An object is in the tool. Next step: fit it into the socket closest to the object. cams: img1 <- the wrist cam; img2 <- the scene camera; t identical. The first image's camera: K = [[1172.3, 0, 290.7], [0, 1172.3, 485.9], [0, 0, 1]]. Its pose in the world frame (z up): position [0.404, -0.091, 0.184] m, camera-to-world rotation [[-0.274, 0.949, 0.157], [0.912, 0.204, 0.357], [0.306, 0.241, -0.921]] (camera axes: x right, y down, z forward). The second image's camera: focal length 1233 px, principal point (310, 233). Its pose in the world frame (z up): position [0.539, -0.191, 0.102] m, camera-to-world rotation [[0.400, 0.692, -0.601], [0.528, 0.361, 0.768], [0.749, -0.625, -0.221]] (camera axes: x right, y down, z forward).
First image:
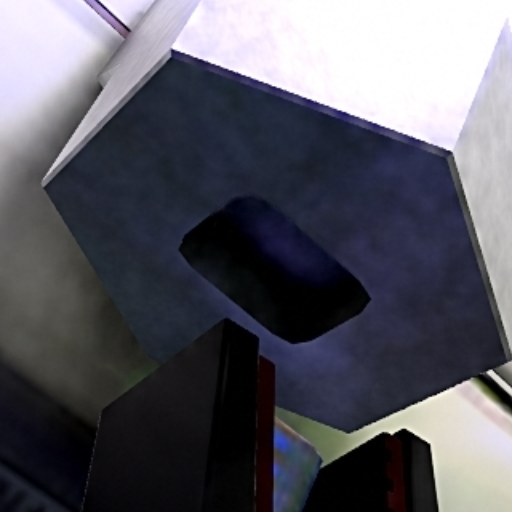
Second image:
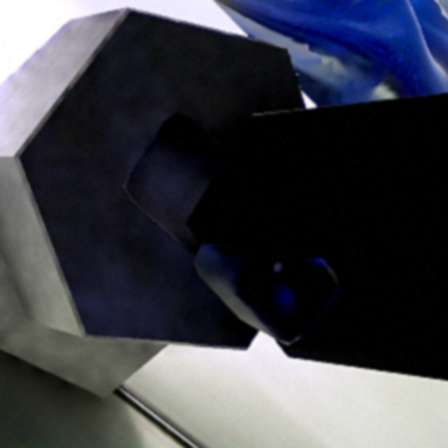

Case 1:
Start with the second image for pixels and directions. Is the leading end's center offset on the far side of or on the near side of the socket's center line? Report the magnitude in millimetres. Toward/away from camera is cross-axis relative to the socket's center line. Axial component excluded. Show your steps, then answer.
The second image: leading end at (244, 263), socket at (191, 185)
The first image: leading end at (251, 425), socket at (273, 274)
Let g be the gap along the axis, d the offset away from the second image's camera, and s the offset downward in the second image
s ≈ 11.7 mm
In the second image it looks 8.9 mm out along the axis: 0.48 g + 0.88 d - 0.05 s = 8.9
In the first image it looks 17.5 mm out along the axis: 0.76 g - 0.13 d + 0.63 s = 17.5
Solving: g = 13.9 mm, d = 3.2 mm
Answer: 3.2 mm to the far side

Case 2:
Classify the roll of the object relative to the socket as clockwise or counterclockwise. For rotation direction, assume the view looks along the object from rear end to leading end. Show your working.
Across its leading end, its midline runs from (216, 295) to (273, 232)
Matched to the socket, that would run from (218, 297) to (271, 230)
So it's rolled about 5° clockwise
Answer: clockwise

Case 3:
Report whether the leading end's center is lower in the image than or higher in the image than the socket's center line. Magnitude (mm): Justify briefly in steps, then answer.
Leading end at (244, 263), socket at (191, 185)
Gap along the axis ≈ 13.8 mm
Pushed straight in, it lands at (202, 257)
Its miss has a component of 70.5 px toward the bottom of the picture
Scale that way ≈ 6.02 px/mm
Offset = 70.5 / 6.02 = 11.7 mm
Answer: 11.7 mm lower

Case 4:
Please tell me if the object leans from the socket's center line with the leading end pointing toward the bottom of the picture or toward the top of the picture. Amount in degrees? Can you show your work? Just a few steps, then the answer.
Leading end at (244, 263)
10 mm back along its center line: (276, 279)
If it were straight, that would be at (278, 268)
The difference has a component of 10.6 px toward the bottom of the picture
At about 6.63 px/mm, that's 10.6 / 6.63 = 1.6 mm
Its rear end leans asin(1.6 / 10) = 9° that way, so its leading end points toward the top of the picture
Answer: 9° up
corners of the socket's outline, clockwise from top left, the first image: (168, 248), (249, 183), (382, 300), (293, 351)
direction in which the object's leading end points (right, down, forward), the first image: [0.36, -0.86, 0.37]
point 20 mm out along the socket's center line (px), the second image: (254, 188)
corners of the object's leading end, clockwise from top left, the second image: (242, 196), (302, 266), (247, 328), (183, 260)
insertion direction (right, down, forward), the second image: [-0.56, -0.05, 0.83]
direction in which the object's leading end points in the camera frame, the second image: [-0.52, -0.21, 0.83]
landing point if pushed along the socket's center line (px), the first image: (288, 342)
